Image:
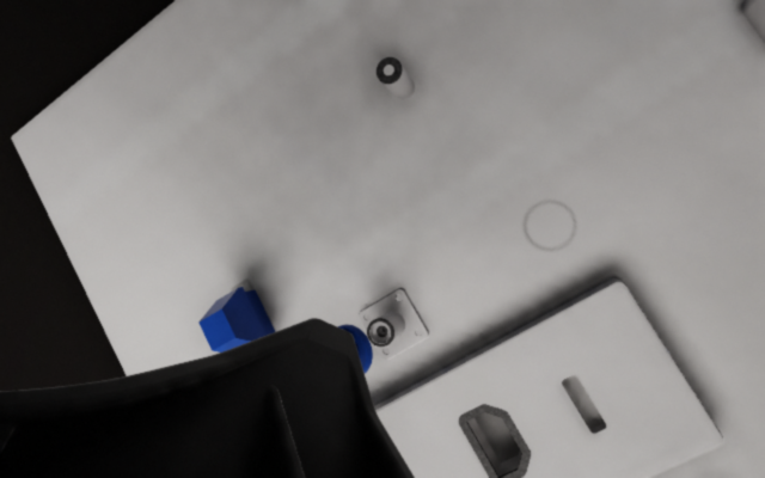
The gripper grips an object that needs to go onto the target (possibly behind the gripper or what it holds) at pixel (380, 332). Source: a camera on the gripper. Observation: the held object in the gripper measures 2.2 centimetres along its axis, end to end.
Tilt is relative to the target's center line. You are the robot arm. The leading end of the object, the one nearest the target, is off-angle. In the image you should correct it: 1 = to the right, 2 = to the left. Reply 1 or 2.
2
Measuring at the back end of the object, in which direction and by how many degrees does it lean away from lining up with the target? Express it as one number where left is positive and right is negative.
+15.2°
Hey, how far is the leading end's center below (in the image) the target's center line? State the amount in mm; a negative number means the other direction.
+2.7
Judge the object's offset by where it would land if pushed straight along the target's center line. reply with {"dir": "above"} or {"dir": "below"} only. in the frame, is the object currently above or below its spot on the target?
{"dir": "below"}
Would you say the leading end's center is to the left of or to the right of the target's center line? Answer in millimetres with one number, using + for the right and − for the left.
-4.6
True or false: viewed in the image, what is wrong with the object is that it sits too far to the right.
False
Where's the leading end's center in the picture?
[350, 350]
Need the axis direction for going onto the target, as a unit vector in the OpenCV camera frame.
[0.26, 0.00, 0.97]
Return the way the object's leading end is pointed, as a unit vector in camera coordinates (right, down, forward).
[0.50, -0.06, 0.86]
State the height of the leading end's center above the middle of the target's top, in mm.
13.5
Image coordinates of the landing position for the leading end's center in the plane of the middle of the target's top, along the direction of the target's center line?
[365, 341]
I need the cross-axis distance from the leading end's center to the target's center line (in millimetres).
5.3
